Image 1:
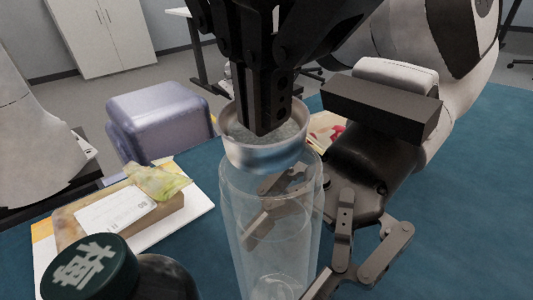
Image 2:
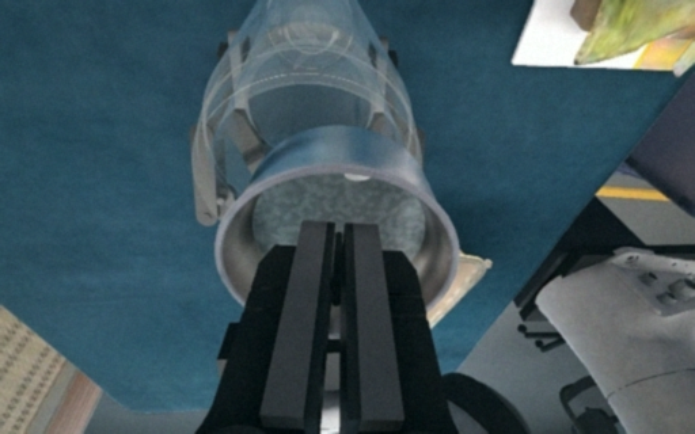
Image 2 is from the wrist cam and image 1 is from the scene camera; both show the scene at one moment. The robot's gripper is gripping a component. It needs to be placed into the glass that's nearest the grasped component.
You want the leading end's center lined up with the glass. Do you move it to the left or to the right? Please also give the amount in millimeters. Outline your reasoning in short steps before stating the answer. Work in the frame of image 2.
Leading end at [339, 211], glass at [311, 184]
Gap along the axis ≈ 7.8 mm
Pushed straight in, it lands at [338, 192]
Its miss has a component of 25.8 px to the right
Scale that way ≈ 3.58 px/mm
Offset = 25.8 / 3.58 = 7.2 mm
Answer: 7.2 mm left
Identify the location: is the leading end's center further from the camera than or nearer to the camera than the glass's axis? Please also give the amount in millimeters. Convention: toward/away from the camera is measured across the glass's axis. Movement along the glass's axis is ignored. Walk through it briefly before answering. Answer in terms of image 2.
Image 2: leading end at [339, 211], glass at [311, 184]
Image 1: leading end at [265, 144], glass at [270, 162]
Let g be the gap along the axis, d the offset away from image 2's camera, and s the offset to the right in image 2
s ≈ 7.2 mm
In image 2 it looks 7.1 mm out along the axis: 0.6 g + 0.79 d - 0.05 s = 7.1
In image 1 it looks -2.3 mm across the axis (right is positive): 0.74 d - 0.68 s = -2.3
Solving: g = 7.8 mm, d = 3.5 mm
Answer: 3.5 mm further
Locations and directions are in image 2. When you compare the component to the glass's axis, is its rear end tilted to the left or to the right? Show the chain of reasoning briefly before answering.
Leading end at [339, 211]
30 mm back along its center line: [336, 304]
If it were straight, that would be at [349, 312]
The difference has a component of 13.6 px to the left
At about 5.14 px/mm, that's 13.6 / 5.14 = 2.6 mm
Its rear end leans asin(2.6 / 30) = 5° that way, so its leading end points to the right
Answer: Left
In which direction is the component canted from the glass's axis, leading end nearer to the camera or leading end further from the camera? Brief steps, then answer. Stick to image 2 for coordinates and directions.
If it were straight, the component would be seen about 42° from end-on
It's seen about 37° from end-on
Its rear end leans 42 - 37 = 5° nearer to the camera, so its leading end points further from the camera
Answer: Further
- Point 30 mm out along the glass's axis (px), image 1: [267, 118]
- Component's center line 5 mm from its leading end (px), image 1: [264, 138]
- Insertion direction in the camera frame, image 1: [0.05, 0.81, 0.59]
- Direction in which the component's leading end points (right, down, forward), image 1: [0.06, 0.72, 0.69]
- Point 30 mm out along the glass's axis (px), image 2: [312, 272]
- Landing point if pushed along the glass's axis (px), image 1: [265, 155]
